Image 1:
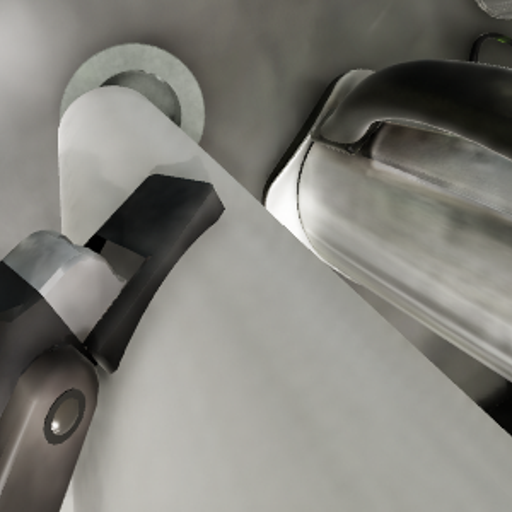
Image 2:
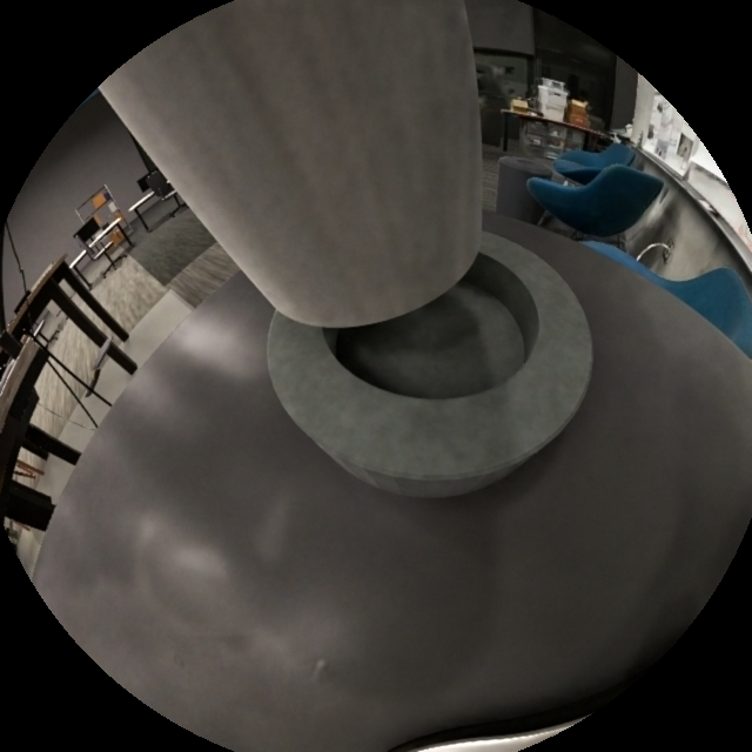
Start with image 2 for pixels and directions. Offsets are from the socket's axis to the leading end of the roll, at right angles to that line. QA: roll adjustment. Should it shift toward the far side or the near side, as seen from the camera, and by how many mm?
Near side, 12 mm

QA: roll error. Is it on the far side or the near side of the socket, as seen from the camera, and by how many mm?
Far side, 12 mm

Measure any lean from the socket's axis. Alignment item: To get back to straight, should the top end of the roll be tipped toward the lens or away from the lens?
The top end should be tipped 8.6° away from the lens.

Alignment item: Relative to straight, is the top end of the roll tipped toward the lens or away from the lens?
The top end is tipped 8.6° toward the lens.

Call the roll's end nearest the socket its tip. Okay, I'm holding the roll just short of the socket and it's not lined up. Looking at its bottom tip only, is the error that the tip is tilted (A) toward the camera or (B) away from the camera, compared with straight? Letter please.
B

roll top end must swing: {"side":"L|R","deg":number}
{"side":"R","deg":5.8}

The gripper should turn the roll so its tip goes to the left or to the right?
So the tip goes to the left.

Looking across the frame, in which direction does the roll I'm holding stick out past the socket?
To the left.

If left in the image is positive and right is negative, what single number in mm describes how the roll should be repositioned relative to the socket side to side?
-17 mm

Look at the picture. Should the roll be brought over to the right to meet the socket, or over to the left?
right
